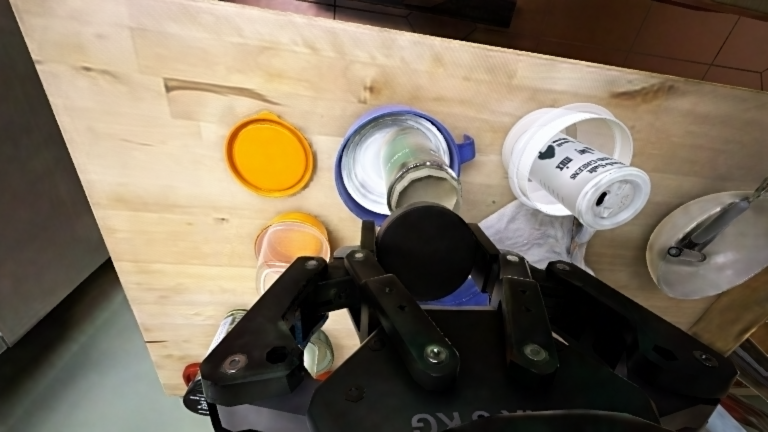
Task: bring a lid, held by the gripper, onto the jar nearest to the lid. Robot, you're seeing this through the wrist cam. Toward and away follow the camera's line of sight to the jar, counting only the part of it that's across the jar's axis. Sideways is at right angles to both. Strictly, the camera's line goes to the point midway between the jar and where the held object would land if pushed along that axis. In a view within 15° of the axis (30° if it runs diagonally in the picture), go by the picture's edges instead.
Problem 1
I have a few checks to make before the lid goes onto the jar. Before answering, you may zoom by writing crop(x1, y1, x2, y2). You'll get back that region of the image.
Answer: crop(280, 160, 500, 380)
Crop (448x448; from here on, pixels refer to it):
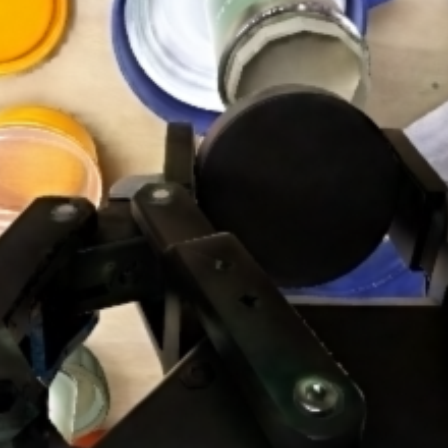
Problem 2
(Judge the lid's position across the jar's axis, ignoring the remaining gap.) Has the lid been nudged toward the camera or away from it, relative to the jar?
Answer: Away from it
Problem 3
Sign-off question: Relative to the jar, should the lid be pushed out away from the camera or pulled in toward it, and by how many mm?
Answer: In toward the camera, 1 mm
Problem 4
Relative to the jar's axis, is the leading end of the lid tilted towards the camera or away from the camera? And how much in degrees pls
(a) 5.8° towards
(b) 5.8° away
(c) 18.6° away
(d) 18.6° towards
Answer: c
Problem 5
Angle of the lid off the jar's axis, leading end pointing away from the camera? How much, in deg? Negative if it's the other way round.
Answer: +18.6
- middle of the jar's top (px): [300, 92]
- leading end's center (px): [289, 178]
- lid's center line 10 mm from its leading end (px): [296, 191]
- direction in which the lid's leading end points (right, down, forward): [-0.06, -0.19, 0.98]
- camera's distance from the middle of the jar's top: 19.0 cm
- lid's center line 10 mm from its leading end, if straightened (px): [297, 203]
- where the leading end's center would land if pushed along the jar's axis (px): [267, 108]
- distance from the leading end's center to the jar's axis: 1.2 cm
